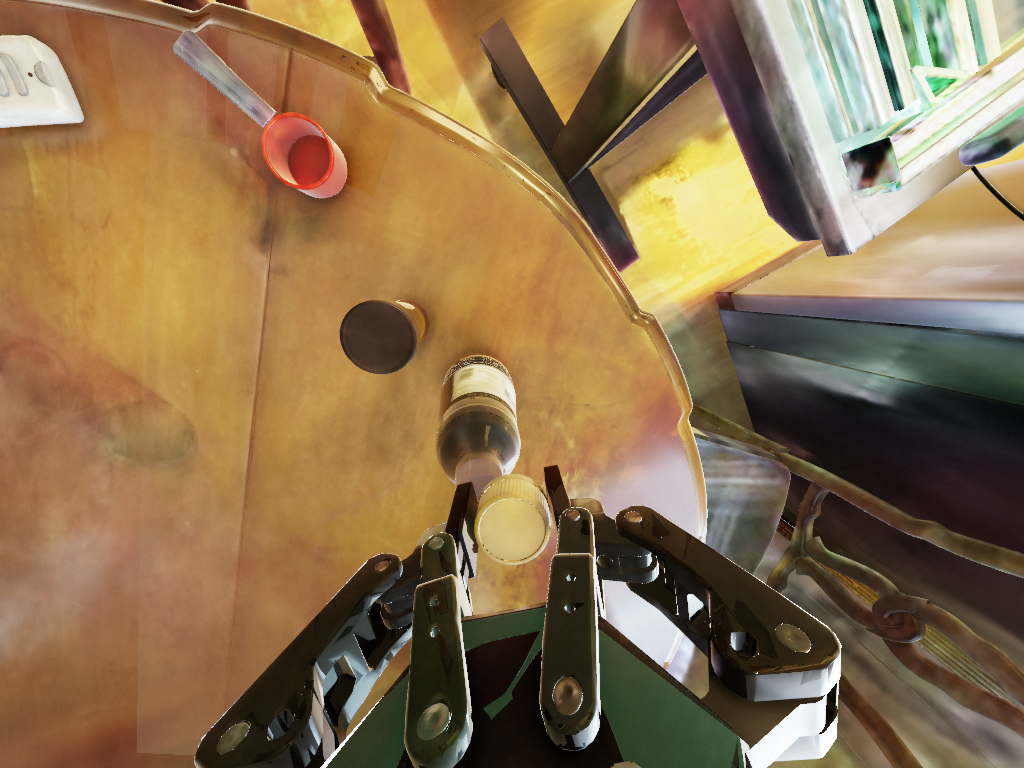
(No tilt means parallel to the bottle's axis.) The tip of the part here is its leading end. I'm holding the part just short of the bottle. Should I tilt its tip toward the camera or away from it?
Toward the camera.

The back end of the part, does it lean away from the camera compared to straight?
No

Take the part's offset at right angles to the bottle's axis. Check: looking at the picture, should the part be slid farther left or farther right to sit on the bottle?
Farther left

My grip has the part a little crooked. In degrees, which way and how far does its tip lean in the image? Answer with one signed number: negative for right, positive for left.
-6°
